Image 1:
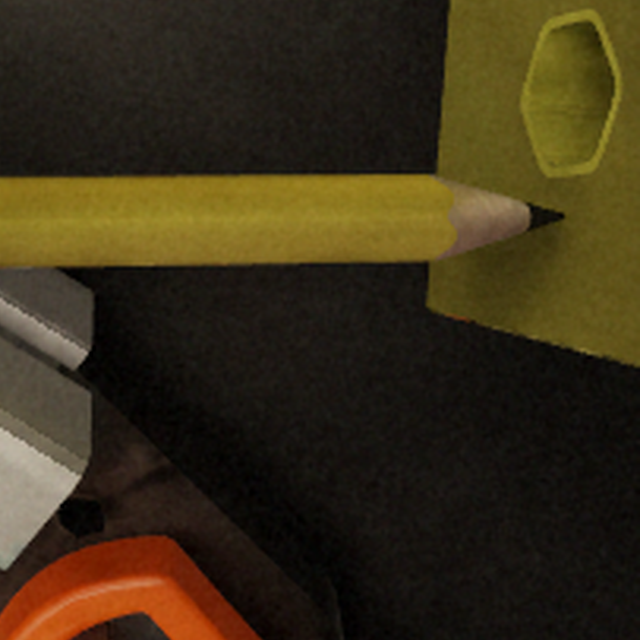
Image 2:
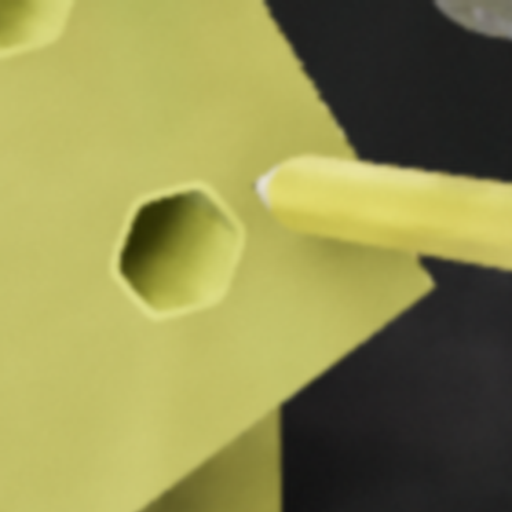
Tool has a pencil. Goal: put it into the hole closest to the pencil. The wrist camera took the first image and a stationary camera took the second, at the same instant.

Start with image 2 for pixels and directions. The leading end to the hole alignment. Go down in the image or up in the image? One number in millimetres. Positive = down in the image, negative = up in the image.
5.6

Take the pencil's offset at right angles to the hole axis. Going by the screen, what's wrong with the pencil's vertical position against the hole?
It's high

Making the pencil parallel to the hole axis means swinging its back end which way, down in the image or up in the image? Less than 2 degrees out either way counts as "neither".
Down

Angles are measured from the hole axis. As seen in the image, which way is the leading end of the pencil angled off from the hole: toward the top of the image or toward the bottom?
bottom
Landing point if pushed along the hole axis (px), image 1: [565, 216]
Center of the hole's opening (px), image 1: [569, 94]
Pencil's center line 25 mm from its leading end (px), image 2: [352, 201]
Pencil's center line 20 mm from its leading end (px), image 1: [337, 218]
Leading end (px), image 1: [562, 216]

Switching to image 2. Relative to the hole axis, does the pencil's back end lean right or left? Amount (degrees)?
2 degrees left

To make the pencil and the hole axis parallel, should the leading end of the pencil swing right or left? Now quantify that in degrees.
2 degrees left
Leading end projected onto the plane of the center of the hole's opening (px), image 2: [253, 185]
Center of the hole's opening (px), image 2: [178, 250]
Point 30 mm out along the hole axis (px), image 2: [304, 333]
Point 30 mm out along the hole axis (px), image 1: [197, 63]
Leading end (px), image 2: [254, 185]
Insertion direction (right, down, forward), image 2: [-0.42, -0.30, 0.86]

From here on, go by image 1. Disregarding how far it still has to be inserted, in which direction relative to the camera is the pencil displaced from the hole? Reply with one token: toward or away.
toward

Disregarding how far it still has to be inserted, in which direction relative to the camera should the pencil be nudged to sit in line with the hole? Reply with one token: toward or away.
away
